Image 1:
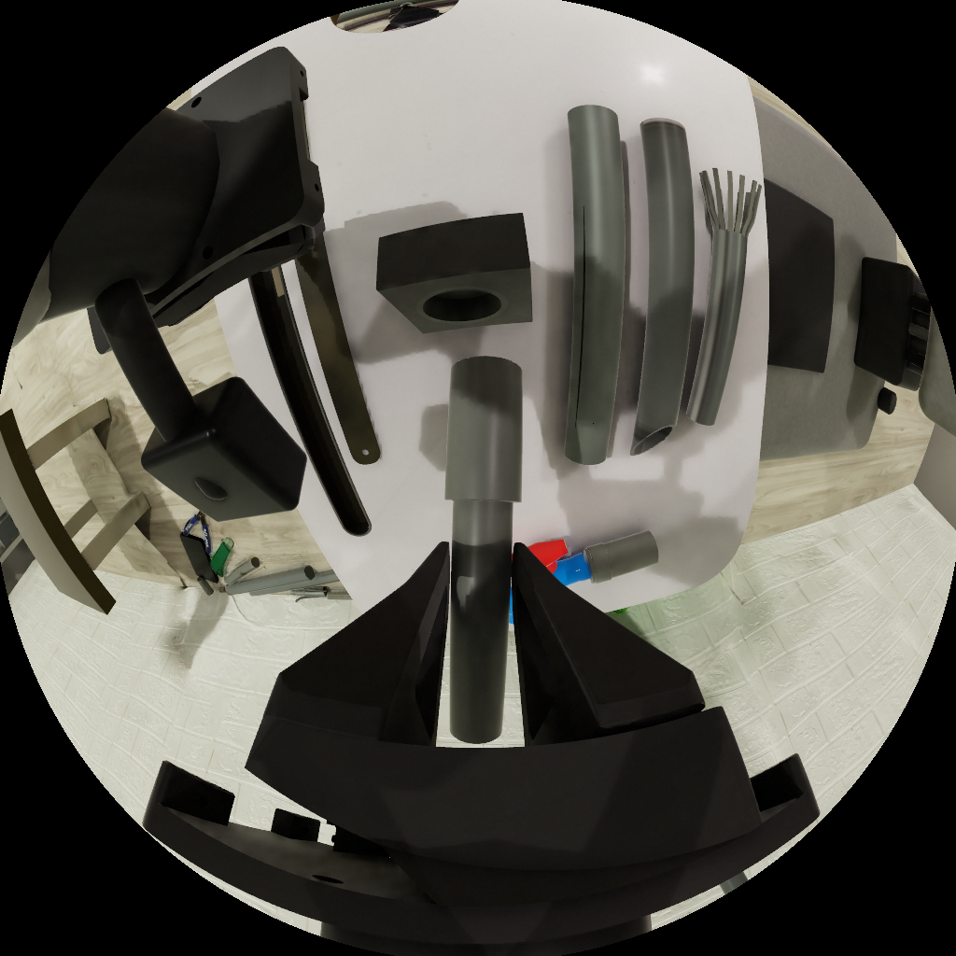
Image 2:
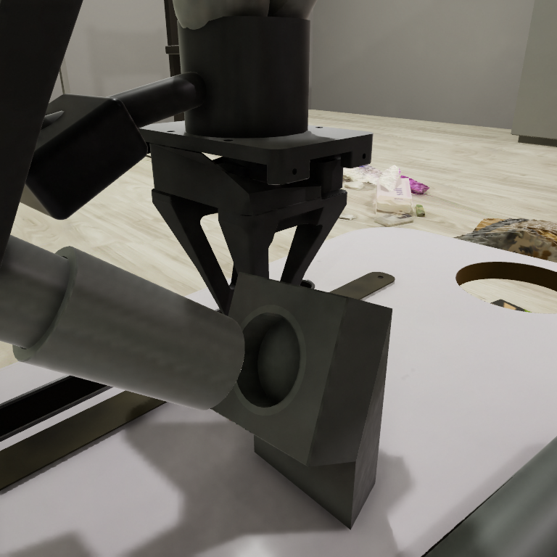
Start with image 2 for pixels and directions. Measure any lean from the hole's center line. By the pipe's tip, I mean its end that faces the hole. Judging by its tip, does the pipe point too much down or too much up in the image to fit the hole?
down
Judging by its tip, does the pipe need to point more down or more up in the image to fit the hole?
up
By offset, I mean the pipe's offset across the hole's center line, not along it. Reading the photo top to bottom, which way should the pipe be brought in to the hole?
Toward the top
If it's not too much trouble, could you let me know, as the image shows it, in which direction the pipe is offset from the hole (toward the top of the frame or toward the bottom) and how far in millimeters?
Toward the bottom of the frame, 2 mm
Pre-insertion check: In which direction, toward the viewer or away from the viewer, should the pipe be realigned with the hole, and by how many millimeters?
Away from the viewer, 7 mm
